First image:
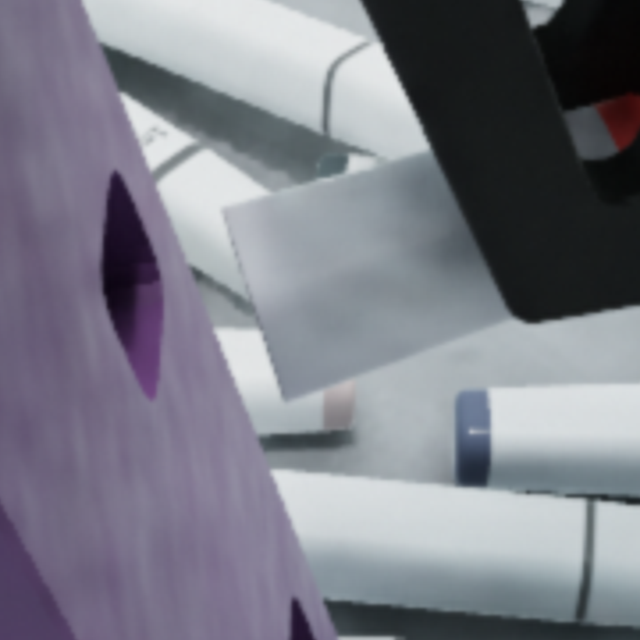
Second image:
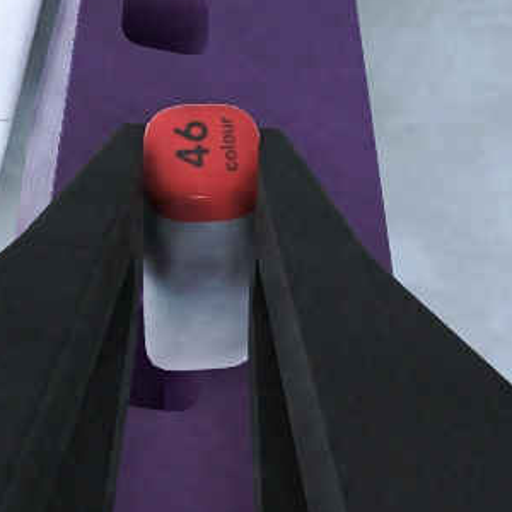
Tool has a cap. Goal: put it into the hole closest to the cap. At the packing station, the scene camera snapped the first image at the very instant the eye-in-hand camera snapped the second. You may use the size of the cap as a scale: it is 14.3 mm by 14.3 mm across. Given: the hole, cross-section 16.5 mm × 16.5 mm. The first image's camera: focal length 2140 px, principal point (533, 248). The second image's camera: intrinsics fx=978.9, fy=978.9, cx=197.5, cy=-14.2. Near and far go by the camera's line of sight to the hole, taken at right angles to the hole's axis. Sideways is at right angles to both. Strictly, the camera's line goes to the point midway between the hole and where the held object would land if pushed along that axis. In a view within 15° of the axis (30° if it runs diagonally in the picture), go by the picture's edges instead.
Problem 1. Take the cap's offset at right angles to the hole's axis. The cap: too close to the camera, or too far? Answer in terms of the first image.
Too close

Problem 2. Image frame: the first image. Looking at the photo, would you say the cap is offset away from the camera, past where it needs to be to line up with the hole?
No

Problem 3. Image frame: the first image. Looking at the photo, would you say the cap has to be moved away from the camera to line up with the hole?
Yes

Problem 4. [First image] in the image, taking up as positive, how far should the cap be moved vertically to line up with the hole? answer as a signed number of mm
+3.3 mm

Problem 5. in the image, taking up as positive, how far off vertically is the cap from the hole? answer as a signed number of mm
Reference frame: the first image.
-3.3 mm

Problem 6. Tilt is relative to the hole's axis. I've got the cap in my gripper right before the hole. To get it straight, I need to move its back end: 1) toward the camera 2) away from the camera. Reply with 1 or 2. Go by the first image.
1

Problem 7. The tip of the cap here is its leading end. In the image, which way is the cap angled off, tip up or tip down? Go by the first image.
Tip down

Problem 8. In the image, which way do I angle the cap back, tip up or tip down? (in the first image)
Tip up
